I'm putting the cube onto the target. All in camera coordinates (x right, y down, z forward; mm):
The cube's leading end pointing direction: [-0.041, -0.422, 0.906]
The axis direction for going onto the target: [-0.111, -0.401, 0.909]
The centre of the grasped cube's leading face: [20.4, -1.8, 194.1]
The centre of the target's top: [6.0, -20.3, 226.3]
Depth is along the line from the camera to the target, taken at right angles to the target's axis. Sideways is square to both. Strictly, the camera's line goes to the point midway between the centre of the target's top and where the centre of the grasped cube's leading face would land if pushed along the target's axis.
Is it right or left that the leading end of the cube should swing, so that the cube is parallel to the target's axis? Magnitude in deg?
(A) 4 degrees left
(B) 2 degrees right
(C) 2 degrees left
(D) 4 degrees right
A
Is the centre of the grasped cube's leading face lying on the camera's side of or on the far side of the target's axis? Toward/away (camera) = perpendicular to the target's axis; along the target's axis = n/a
far side
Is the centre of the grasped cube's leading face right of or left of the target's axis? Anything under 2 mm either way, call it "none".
right
